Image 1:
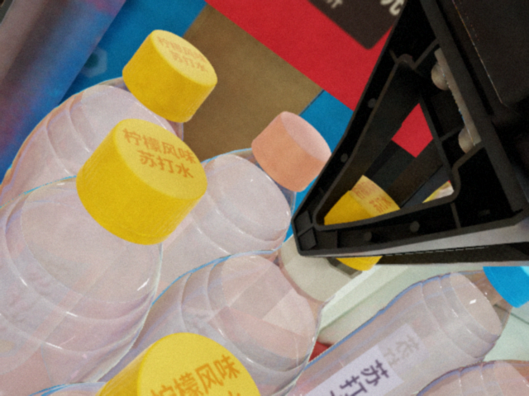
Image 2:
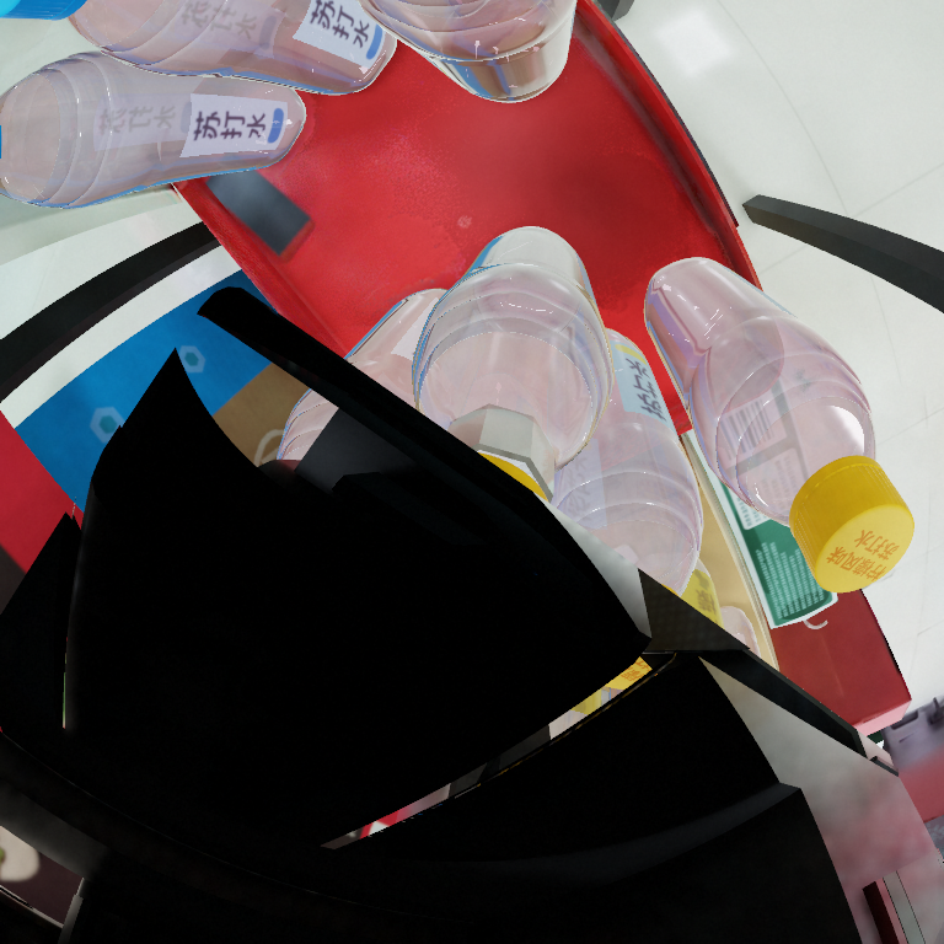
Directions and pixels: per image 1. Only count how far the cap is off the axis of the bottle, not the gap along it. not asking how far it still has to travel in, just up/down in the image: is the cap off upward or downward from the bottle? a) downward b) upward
b
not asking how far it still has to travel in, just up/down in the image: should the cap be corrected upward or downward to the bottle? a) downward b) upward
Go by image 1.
a
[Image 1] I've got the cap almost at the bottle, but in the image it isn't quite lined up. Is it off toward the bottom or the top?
top
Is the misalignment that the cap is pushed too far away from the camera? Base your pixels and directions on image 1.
Yes
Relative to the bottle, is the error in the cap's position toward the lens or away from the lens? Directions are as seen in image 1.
Away from the lens
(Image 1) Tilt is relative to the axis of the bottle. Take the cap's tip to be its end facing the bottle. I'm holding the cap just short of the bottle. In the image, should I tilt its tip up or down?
Up
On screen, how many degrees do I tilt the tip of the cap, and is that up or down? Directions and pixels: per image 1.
6°, up
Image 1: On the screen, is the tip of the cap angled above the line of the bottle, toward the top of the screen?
No
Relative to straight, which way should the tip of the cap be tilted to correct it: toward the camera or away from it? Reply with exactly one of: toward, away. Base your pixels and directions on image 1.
away
